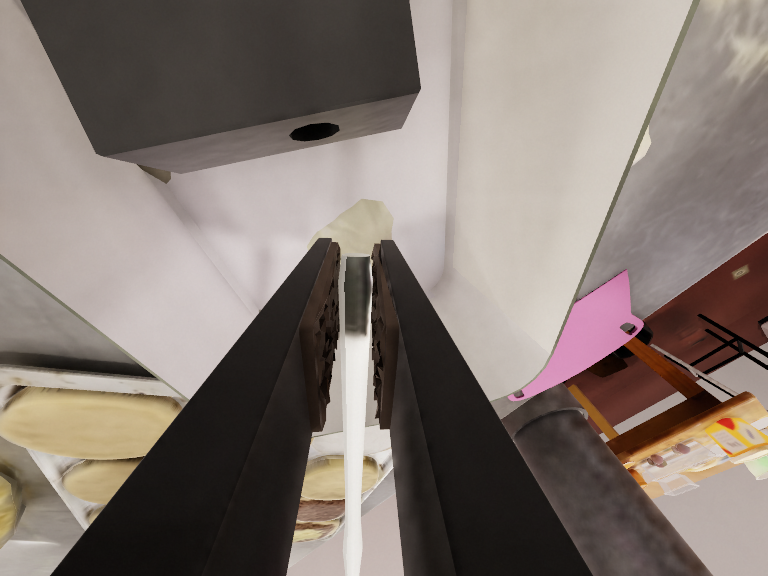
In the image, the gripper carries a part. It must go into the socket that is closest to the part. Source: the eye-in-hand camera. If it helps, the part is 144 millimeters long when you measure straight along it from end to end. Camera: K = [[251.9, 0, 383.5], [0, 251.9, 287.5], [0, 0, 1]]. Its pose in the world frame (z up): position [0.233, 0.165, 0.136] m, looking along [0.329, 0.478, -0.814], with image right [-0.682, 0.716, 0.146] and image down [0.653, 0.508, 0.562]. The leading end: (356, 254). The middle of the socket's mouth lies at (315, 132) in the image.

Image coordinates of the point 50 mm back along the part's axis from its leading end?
(353, 407)
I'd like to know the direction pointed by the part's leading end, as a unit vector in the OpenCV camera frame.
[0.04, -0.96, -0.26]
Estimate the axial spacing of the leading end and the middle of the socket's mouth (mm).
30.1 mm
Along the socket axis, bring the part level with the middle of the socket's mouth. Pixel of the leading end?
(326, 133)
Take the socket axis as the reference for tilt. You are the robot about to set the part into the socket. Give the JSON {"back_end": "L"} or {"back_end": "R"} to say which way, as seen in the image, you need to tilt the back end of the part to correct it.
{"back_end": "R"}
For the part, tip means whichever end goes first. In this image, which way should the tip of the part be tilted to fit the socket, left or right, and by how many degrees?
Left, 14 degrees
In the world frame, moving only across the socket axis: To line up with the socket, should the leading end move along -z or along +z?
+z
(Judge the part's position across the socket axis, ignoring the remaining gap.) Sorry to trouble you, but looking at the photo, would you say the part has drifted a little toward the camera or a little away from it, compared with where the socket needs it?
away
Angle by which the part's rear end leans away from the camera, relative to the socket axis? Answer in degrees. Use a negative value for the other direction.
0
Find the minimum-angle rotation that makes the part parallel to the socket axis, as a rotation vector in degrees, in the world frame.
[-4, -3, 14]
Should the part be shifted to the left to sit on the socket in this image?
Yes
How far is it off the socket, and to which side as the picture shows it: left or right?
2.7 mm to the right
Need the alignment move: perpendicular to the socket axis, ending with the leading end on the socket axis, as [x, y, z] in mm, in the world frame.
[1.7, -2.0, 1.8]
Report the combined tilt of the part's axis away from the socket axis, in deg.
14 deg
